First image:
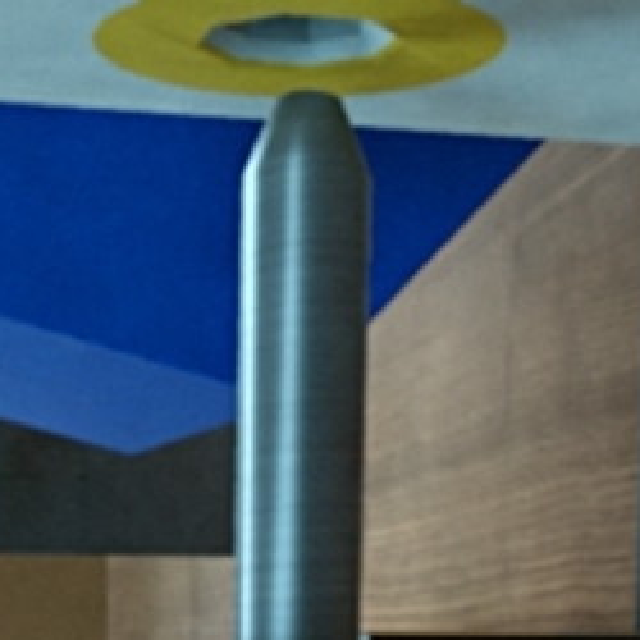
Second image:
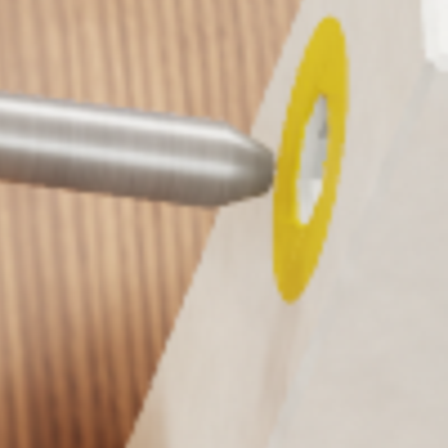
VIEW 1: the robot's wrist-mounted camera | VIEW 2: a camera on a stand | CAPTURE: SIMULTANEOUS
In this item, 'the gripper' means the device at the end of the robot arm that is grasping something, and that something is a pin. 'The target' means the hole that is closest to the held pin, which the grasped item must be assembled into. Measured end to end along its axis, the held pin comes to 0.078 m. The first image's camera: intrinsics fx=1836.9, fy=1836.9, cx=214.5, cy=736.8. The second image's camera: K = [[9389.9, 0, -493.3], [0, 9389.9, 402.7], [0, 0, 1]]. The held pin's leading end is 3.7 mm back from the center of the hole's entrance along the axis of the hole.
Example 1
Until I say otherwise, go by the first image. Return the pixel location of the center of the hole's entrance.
(298, 45)
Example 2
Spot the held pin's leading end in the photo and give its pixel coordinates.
(309, 97)
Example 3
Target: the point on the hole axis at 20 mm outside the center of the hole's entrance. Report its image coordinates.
(293, 367)
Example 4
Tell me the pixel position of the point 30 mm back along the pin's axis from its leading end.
(298, 582)
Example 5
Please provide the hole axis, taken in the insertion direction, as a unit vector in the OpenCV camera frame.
[0.01, -1.00, -0.09]
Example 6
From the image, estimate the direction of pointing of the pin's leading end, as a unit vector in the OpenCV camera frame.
[0.02, -1.00, -0.06]
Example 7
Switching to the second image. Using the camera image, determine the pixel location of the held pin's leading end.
(270, 172)
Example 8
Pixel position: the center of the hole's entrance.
(310, 159)
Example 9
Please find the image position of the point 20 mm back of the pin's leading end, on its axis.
(53, 143)
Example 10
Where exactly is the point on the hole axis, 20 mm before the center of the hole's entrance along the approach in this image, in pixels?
(92, 127)
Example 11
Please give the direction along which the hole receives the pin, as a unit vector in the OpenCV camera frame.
[0.98, 0.14, 0.14]
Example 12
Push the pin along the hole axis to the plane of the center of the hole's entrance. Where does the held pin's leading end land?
(310, 177)
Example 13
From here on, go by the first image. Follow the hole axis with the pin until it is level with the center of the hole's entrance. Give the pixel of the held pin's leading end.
(310, 35)
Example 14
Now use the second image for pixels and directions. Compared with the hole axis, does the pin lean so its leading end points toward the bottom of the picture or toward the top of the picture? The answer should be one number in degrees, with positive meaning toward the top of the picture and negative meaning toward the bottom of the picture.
0.6
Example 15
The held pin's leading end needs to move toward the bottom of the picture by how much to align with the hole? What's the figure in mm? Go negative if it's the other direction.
-1.7
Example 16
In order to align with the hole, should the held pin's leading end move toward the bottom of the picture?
No
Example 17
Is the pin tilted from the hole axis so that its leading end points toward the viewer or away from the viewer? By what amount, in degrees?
Away, 1.6°
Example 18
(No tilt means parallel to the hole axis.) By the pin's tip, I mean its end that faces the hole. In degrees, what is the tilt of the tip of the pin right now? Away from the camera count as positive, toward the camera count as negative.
+1.6°
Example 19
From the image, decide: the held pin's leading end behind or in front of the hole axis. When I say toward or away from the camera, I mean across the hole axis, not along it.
In front
